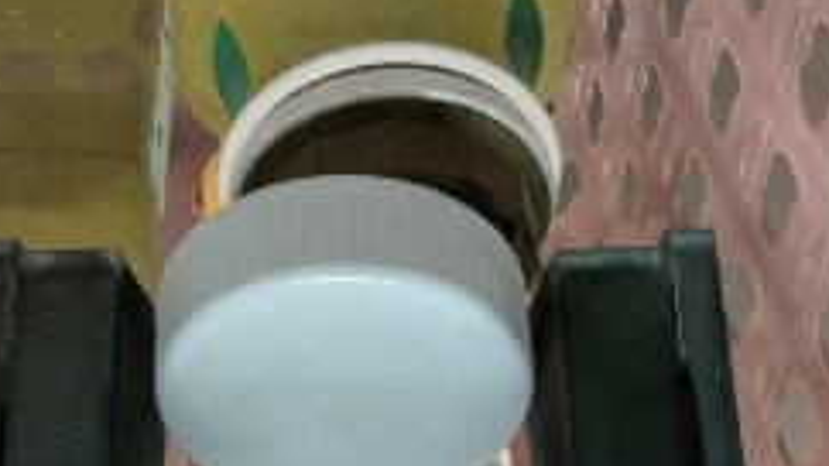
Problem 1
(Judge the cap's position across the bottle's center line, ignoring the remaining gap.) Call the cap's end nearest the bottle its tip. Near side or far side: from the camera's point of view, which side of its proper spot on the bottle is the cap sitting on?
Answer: Near side

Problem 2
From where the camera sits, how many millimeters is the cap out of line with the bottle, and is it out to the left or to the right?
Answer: 6.4 mm, to the left

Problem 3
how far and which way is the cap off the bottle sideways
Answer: 6.4 mm left

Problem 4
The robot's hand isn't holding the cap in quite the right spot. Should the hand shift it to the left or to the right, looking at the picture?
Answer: It should shift it to the right.
